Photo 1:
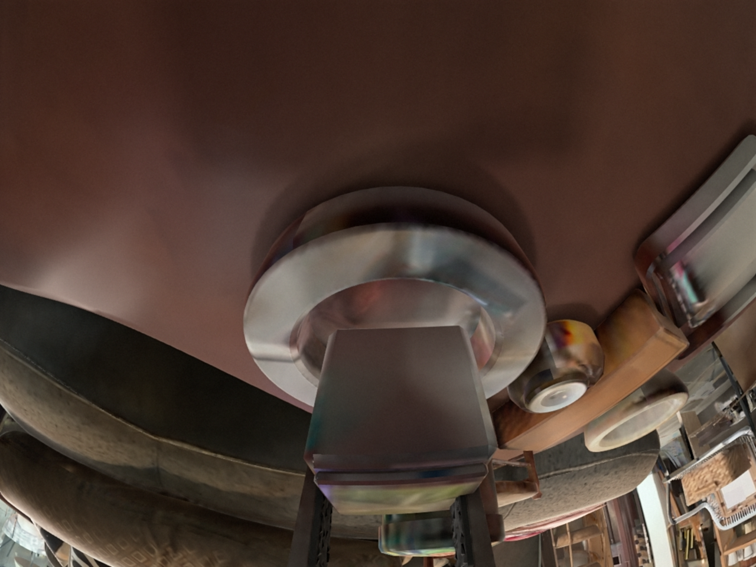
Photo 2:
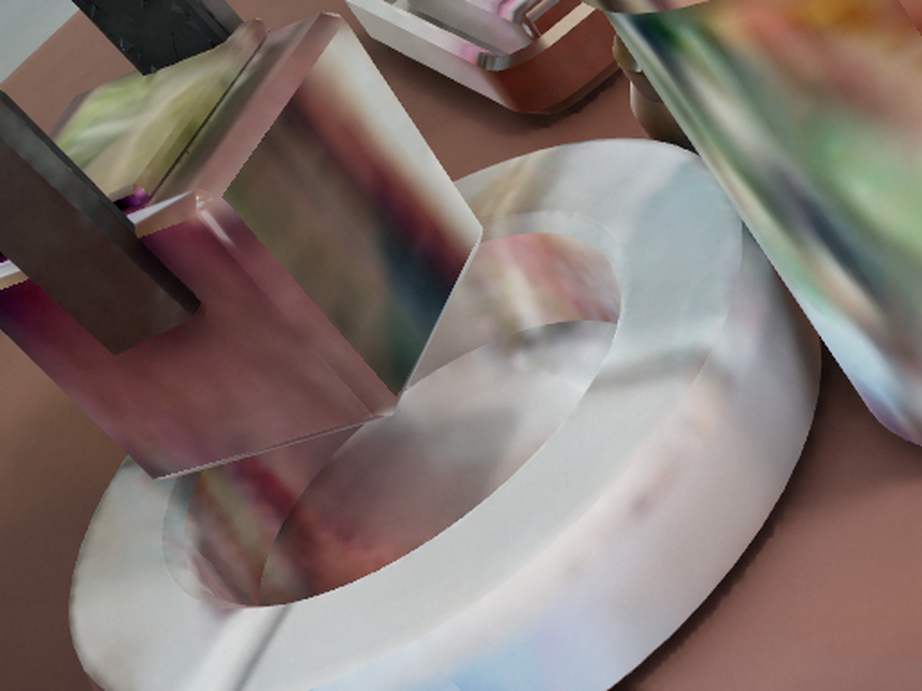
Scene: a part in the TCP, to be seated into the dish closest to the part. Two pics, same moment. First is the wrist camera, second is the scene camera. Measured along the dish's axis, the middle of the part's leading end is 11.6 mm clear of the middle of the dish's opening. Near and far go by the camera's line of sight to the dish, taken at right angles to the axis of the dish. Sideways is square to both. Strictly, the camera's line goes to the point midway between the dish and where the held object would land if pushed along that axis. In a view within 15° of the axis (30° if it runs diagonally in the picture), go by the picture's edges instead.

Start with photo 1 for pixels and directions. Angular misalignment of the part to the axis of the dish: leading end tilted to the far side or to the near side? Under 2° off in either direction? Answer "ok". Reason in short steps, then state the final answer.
If it were straight, the part would be seen about 56° from end-on
It's seen about 55° from end-on
Its tail end leans 56 - 55 = 1° to the near side, so its leading end points to the far side
Answer: ok
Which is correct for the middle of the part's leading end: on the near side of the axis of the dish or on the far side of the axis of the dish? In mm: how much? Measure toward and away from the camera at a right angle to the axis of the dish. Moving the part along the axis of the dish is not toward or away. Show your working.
Photo 1: leading end at (396, 369), dish at (396, 359)
Photo 2: leading end at (324, 368), dish at (388, 401)
Let g be the gap along the axis, d the offset away from photo 1's camera, and s the offset to the right in photo 1
s ≈ -0.2 mm
In photo 1 it looks 4.8 mm out along the axis: 0.82 g + 0.58 d = 4.8
In photo 2 it looks 12.8 mm out along the axis: 0.89 g - 0.31 d + 0.32 s = 12.8
Solving: g = 11.6 mm, d = -8.1 mm
Answer: near side, 8.1 mm
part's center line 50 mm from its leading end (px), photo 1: (402, 472)
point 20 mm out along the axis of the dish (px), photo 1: (397, 393)
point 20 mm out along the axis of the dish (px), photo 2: (331, 328)
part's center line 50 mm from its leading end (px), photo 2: (172, 177)
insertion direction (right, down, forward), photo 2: [0.54, 0.71, 0.45]
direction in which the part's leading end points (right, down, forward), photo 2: [0.55, 0.72, 0.42]
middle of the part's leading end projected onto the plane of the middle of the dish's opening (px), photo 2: (357, 409)
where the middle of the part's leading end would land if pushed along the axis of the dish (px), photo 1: (396, 350)
